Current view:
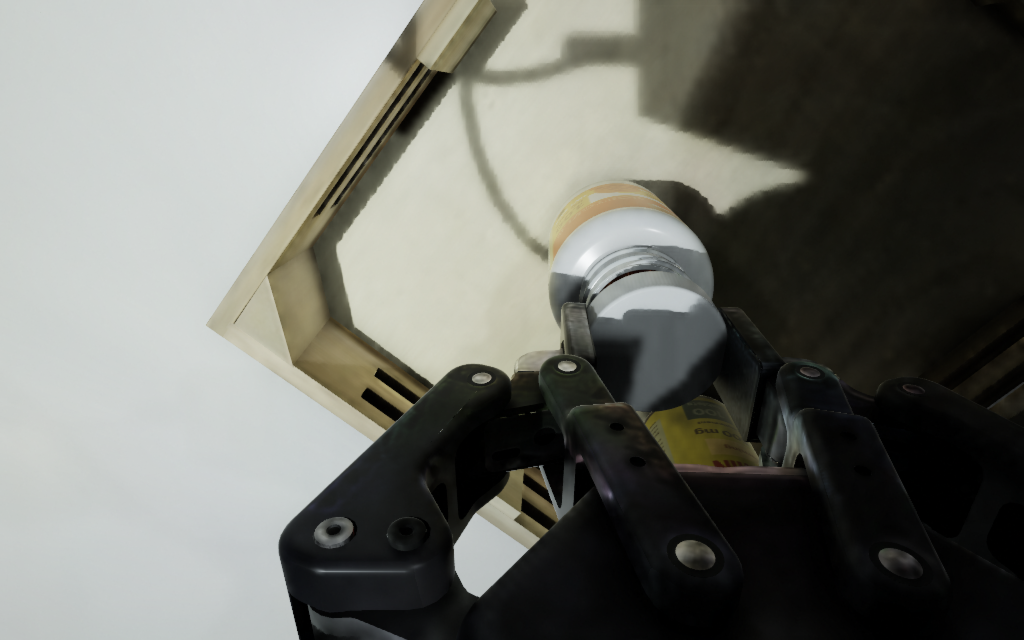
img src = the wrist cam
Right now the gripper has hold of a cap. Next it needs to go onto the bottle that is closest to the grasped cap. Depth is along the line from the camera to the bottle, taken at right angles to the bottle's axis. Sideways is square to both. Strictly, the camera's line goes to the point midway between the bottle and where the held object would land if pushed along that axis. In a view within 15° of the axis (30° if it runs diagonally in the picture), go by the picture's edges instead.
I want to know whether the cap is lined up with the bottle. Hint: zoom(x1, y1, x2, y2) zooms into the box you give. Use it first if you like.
zoom(540, 250, 740, 450)
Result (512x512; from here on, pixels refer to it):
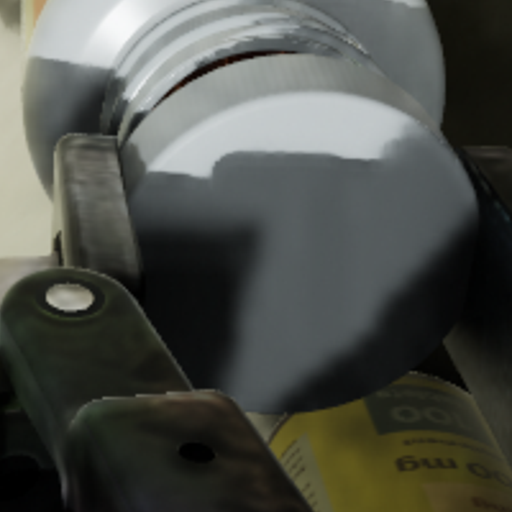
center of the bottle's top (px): (261, 177)
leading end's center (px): (276, 217)
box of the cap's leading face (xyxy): [100, 52, 454, 364]
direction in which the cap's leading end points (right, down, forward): [0.02, -0.44, 0.90]
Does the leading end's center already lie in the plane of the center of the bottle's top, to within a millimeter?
no
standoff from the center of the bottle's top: 8 mm
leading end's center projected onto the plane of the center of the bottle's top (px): (265, 189)
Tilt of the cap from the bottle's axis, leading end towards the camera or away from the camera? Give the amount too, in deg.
towards, 5°
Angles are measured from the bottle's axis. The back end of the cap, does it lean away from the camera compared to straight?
Yes
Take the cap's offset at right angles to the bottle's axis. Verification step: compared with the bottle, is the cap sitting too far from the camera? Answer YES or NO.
YES
